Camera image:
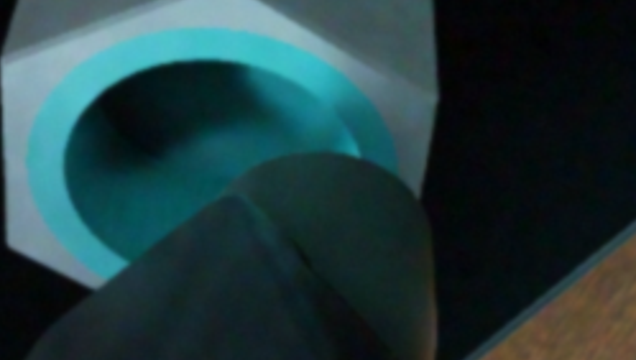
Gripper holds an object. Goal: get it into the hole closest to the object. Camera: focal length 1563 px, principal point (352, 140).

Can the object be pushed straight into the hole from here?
Not yet. Tilt the object's back end 4.8 degrees further from the camera, pivoting on its leading end. Shift the object 6.9 mm to the left. Then guide it straight in.
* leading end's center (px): (318, 238)
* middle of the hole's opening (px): (213, 179)
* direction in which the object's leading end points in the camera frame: [0.01, -0.57, 0.82]
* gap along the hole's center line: 4.9 mm
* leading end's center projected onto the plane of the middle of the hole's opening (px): (319, 185)
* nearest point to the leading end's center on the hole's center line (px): (207, 231)
